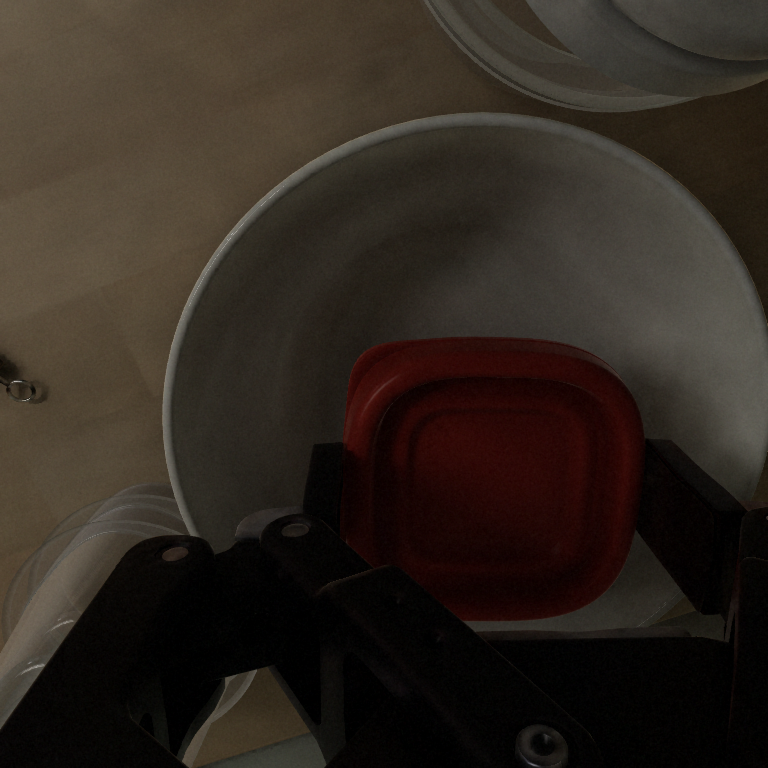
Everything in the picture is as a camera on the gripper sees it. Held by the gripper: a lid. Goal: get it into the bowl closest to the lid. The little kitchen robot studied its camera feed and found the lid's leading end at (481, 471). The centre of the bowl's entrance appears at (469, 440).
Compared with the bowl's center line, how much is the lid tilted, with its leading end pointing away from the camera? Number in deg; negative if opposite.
-1
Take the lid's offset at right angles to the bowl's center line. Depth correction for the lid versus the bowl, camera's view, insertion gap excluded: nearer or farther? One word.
nearer
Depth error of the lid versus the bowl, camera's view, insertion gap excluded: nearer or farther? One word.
farther
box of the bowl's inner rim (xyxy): [173, 129, 761, 683]
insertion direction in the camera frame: [-0.01, -0.29, 0.96]
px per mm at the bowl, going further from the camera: 3.9
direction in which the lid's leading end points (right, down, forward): [-0.03, -0.31, 0.95]
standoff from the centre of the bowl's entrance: 2.9 mm
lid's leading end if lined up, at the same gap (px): (471, 445)
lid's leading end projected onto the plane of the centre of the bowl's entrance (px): (480, 466)
